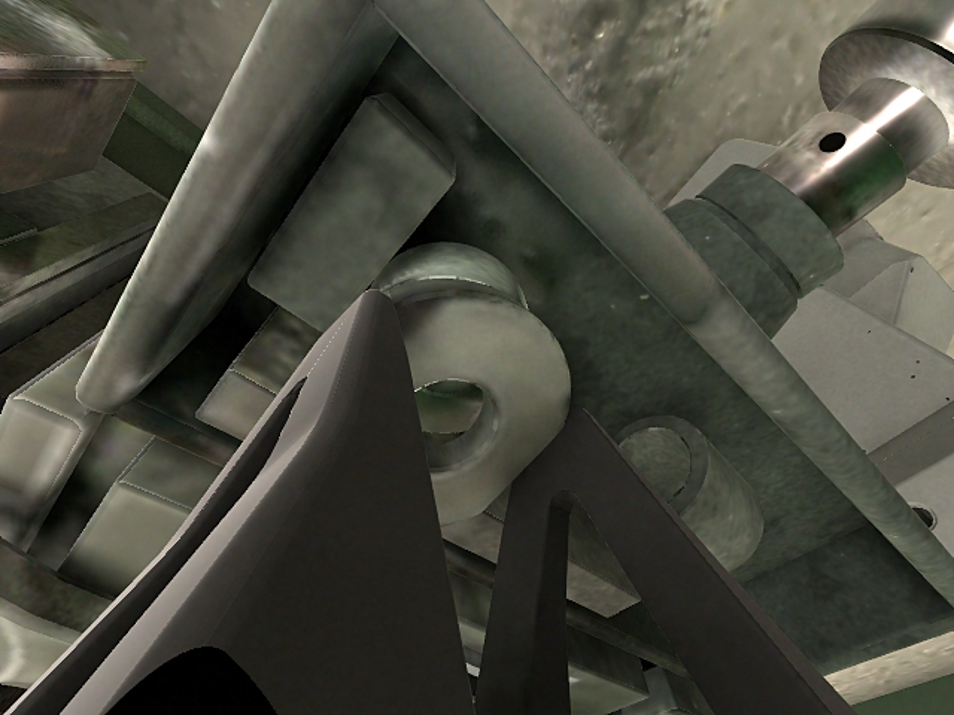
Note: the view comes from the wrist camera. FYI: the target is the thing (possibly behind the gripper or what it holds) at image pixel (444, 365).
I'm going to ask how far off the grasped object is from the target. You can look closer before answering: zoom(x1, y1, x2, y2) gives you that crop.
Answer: zoom(260, 150, 640, 530)
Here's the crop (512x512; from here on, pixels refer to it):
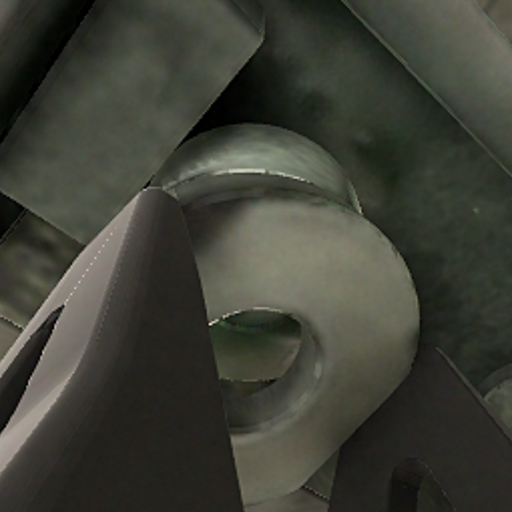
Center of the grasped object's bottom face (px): (237, 342)
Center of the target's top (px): (249, 289)
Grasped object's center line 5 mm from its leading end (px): (246, 364)
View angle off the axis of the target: 34.4 degrees
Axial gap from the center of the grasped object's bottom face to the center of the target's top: 16.4 mm
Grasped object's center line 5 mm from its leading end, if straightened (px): (235, 368)
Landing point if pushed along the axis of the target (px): (241, 274)

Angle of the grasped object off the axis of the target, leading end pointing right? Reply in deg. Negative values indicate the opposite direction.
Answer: -15.0

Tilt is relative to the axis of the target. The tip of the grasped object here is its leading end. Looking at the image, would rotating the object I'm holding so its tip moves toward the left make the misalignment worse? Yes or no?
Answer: Yes

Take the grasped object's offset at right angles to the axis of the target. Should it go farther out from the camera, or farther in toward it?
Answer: Farther out from the camera, 2.8 mm.

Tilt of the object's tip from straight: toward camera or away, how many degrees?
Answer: Away, 6.8°

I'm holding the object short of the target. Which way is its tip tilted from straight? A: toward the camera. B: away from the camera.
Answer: B
